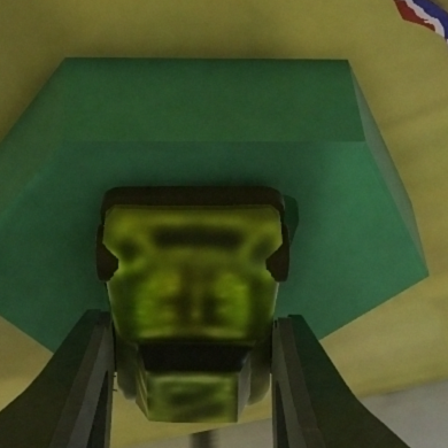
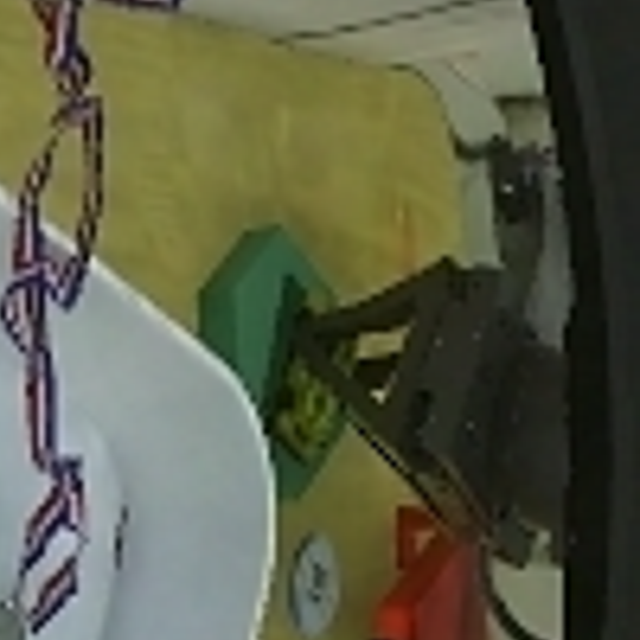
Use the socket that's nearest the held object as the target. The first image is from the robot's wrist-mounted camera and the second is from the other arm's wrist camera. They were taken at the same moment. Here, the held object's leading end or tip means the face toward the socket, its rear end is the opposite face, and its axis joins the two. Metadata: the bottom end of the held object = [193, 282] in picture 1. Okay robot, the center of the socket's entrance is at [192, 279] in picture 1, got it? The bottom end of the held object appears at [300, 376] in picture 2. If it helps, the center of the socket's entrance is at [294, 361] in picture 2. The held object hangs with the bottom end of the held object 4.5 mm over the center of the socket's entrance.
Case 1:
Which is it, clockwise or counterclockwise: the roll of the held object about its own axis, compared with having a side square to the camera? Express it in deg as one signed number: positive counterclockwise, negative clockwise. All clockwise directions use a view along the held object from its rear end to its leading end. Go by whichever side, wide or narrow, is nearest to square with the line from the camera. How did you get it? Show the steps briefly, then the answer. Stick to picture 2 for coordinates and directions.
Across its leading end, its midline runs from [282, 449] to [316, 305]
Square to the camera, that would run from [294, 456] to [304, 297]
So it's rolled about 22° clockwise
So: -22
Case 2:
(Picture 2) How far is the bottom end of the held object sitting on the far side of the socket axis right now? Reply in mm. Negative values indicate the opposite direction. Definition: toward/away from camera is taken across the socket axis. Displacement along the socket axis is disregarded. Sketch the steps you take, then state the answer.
Picture 2: leading end at [300, 376], socket at [294, 361]
Picture 1: leading end at [193, 282], socket at [192, 279]
Let g be the gap along the axis, d the offset away from picture 2's camera, and s the offset downward in picture 2
s ≈ 5.6 mm
In picture 2 it looks 2.3 mm out along the axis: 0.86 g + 0.52 d = 2.3
In picture 1 it looks 0.1 mm across the axis (right is positive): -0.9 d - 0.43 s = 0.1
Solving: g = 4.4 mm, d = -2.8 mm
So: -2.8
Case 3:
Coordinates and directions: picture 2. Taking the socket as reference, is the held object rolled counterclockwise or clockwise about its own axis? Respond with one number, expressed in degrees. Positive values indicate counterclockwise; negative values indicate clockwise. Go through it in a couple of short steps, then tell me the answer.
Across its leading end, its midline runs from [282, 449] to [316, 305]
Matched to the socket, that would run from [279, 446] to [319, 309]
So it's rolled about 6° counterclockwise
So: +6
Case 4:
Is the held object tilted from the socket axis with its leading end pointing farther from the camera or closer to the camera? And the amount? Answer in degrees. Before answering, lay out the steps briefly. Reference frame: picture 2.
If it were straight, the held object would be seen about 59° from end-on
It's seen about 60° from end-on
Its rear end leans 60 - 59 = 1° farther from the camera, so its leading end points closer to the camera
So: Closer, 1°
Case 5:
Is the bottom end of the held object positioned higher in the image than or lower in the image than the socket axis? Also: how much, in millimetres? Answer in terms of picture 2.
Lower, 5.6 mm
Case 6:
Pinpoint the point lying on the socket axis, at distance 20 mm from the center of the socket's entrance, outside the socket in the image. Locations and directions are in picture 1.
[198, 367]
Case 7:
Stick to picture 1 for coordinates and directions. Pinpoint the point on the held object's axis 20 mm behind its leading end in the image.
[192, 367]
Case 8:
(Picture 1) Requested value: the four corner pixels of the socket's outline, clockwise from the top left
[105, 194], [308, 194], [257, 343], [103, 345]
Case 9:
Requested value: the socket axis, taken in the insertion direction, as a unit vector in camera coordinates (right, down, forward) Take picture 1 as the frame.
[-0.03, -0.85, 0.53]
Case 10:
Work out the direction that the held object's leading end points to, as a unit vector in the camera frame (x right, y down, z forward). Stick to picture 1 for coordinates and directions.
[0.05, -0.77, 0.64]
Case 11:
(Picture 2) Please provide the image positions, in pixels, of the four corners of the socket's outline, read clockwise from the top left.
[285, 265], [325, 318], [300, 458], [259, 408]
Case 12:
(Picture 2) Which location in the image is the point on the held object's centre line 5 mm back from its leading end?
[310, 378]
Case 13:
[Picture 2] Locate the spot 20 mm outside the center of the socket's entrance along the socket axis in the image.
[333, 357]
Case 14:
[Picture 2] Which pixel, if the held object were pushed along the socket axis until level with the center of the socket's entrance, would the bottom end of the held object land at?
[292, 377]
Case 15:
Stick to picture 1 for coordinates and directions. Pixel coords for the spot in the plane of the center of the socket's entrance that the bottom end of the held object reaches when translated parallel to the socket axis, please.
[191, 263]
